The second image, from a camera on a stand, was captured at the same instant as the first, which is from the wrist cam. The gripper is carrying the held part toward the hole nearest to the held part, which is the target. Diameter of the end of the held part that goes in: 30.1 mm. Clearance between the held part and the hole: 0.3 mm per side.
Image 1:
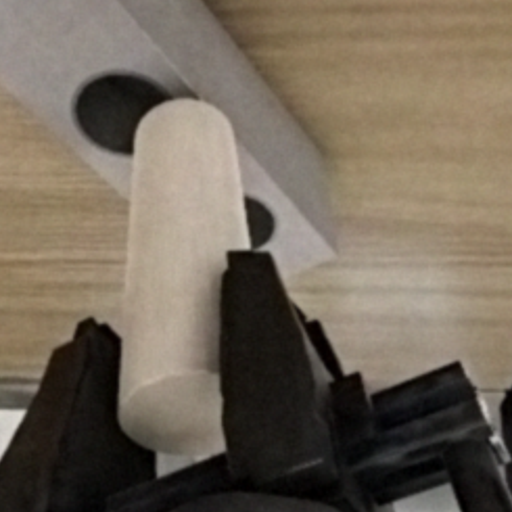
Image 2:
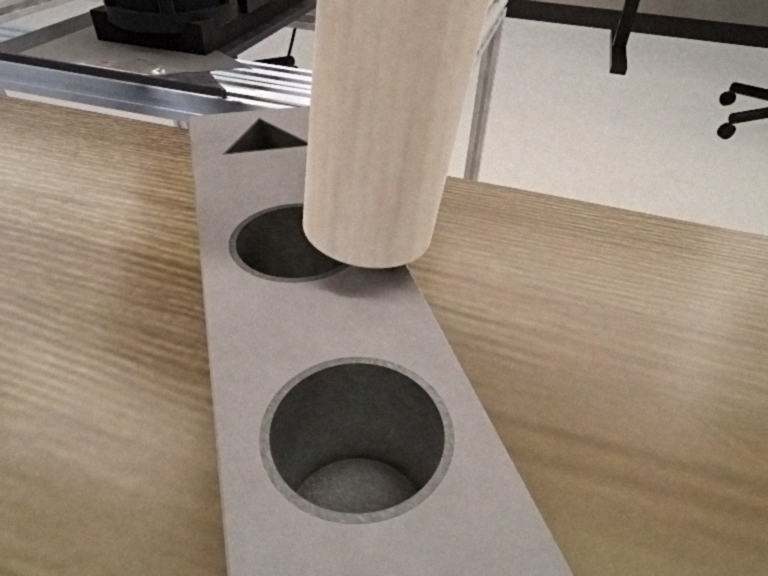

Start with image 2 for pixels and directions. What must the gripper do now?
Swing the held part's back end 6.4 degrees left, pivoting on its leading end. Move the held part 17 mm left and 9 mm away from the camera. Then guide it straight in.
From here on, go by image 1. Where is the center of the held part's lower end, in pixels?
(184, 139)
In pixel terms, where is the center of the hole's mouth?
(125, 116)
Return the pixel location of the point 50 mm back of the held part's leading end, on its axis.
(188, 261)
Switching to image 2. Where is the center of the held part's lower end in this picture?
(367, 230)
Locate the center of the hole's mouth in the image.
(297, 239)
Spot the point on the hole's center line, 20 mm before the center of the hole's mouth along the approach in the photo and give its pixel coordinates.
(291, 167)
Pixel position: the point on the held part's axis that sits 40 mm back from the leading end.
(393, 52)
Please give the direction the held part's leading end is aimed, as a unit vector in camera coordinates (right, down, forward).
[-0.14, 0.77, 0.63]
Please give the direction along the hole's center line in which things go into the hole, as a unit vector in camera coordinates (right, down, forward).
[-0.04, 0.76, 0.65]
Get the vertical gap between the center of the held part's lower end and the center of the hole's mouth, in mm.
9 mm
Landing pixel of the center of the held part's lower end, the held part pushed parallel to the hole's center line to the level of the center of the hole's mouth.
(366, 260)
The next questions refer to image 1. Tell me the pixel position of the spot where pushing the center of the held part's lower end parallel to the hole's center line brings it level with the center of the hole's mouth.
(186, 122)
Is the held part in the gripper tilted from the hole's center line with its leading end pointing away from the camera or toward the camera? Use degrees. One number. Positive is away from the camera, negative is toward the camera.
4.3
